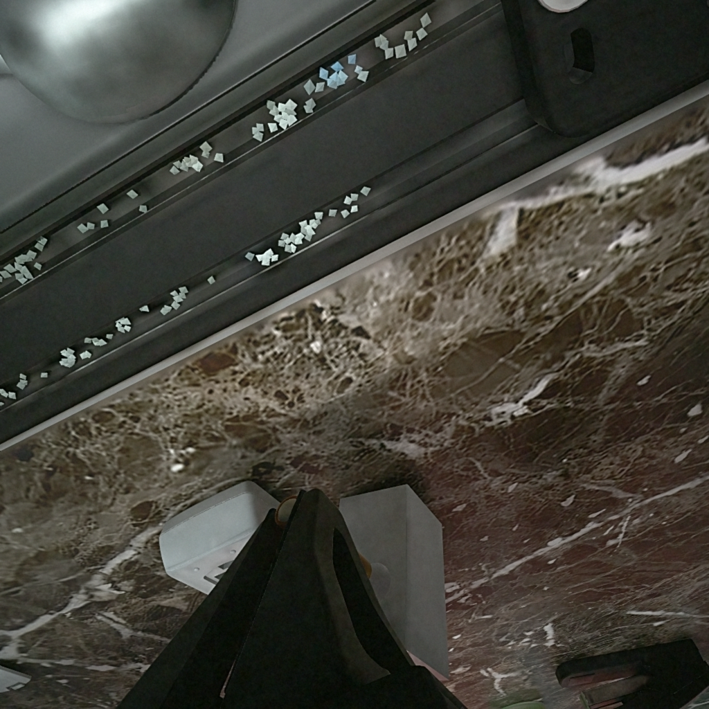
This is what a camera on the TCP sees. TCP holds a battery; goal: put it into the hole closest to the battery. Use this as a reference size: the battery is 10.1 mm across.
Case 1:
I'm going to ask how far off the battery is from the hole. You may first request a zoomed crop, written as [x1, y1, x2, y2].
[330, 520, 450, 640]
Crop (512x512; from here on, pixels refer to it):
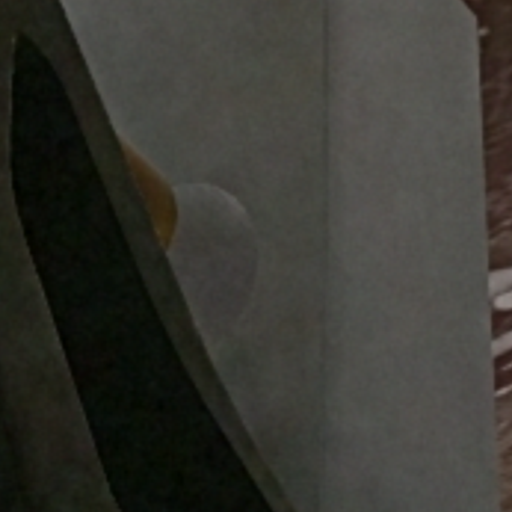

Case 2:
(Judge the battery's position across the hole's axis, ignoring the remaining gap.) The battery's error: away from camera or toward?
Toward the camera.

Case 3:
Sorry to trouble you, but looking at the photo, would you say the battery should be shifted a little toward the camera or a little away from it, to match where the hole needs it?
away

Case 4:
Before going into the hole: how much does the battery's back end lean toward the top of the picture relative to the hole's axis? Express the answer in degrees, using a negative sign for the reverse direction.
1.8
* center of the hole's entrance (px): (181, 269)
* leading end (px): (132, 235)
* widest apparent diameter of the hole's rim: 184 px
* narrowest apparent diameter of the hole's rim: 143 px
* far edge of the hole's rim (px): (126, 225)
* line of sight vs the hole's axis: 35.6°
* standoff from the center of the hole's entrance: 14 mm
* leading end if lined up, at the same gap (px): (101, 205)
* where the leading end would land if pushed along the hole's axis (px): (212, 300)
